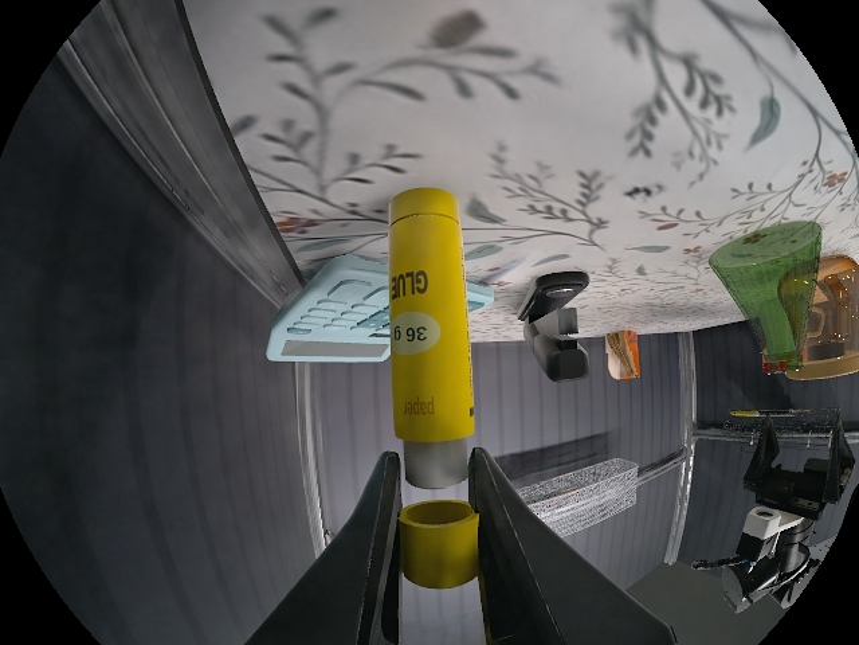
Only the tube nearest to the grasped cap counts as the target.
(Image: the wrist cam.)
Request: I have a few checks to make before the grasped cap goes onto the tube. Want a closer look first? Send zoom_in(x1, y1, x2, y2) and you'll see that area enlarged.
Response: zoom_in(360, 430, 520, 590)
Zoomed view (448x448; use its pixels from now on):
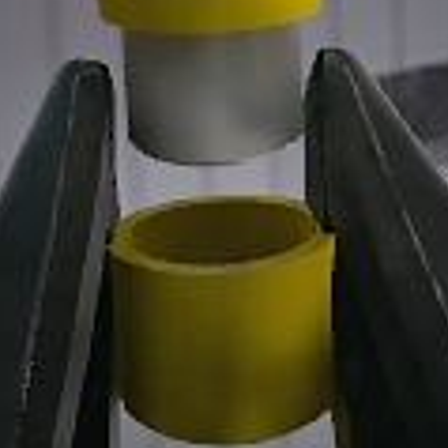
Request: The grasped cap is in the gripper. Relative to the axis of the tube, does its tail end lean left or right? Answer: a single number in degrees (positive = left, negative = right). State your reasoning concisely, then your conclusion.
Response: Leading end at (221, 230)
20 mm back along its center line: (230, 377)
If it were straight, that would be at (228, 370)
The difference has a component of 2.2 px right
At about 8.61 px/mm, that's 2.2 / 8.61 = 0.3 mm
Its tail end leans asin(0.3 / 20) = 1° that way, so its leading end points left
Final answer: -1
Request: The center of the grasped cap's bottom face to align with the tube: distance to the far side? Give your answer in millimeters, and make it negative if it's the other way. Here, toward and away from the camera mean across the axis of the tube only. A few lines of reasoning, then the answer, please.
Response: Leading end at (221, 230), tube at (216, 139)
Gap along the axis ≈ 10.2 mm
Pushed straight on, it lands at (217, 148)
Its miss has a component of 8.8 px to the near side
Scale that way ≈ 2.96 px/mm
Offset = 8.8 / 2.96 = 3.0 mm
Final answer: 3.0
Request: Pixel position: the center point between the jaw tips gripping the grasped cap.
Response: (213, 100)
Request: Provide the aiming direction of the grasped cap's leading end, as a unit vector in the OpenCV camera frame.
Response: [-0.06, -0.97, 0.23]
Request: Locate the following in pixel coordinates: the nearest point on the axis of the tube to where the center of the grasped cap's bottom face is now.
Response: (220, 219)
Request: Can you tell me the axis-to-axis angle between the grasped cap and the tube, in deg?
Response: 5°
